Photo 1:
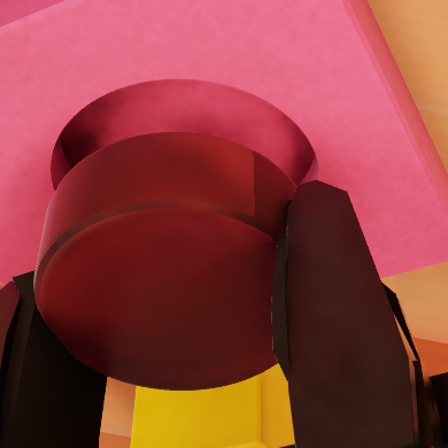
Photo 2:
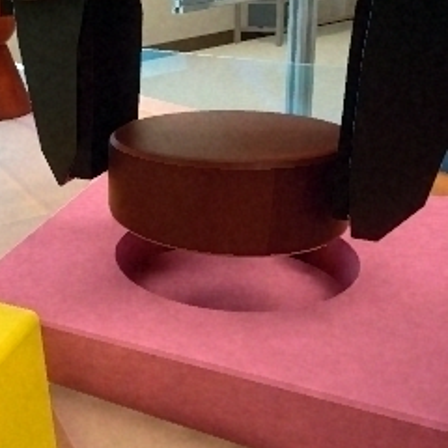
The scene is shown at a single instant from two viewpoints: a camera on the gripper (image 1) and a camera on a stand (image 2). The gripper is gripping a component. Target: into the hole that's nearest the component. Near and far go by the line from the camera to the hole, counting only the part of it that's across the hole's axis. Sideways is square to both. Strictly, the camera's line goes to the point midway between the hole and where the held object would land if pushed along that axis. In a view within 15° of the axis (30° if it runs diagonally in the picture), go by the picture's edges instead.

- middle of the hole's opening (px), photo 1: (184, 182)
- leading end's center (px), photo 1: (178, 229)
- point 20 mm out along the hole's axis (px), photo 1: (176, 277)
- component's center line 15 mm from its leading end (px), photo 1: (175, 300)
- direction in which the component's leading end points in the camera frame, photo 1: [0.05, -0.66, 0.75]
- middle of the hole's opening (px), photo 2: (226, 250)
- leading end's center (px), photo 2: (219, 213)
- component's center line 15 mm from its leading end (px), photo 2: (224, 139)
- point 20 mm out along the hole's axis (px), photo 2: (227, 157)
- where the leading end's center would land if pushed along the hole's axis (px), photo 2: (219, 253)
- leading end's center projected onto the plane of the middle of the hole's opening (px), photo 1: (181, 189)

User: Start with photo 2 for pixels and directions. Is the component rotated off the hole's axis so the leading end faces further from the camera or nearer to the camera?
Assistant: nearer

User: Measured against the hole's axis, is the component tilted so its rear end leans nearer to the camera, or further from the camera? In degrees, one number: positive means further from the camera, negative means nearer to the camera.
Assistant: 2

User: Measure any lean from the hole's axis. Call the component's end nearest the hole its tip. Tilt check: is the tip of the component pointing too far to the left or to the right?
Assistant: left

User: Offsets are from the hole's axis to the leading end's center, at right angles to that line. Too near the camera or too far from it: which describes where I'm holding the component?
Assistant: Too near the camera.

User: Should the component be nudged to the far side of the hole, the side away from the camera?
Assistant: Yes

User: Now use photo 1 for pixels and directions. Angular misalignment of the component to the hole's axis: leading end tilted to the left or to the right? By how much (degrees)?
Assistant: left, 1°

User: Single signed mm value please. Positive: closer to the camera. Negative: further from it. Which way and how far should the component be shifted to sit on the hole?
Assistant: 1.8

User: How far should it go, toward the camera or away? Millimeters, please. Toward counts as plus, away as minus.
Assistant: +1.8 mm
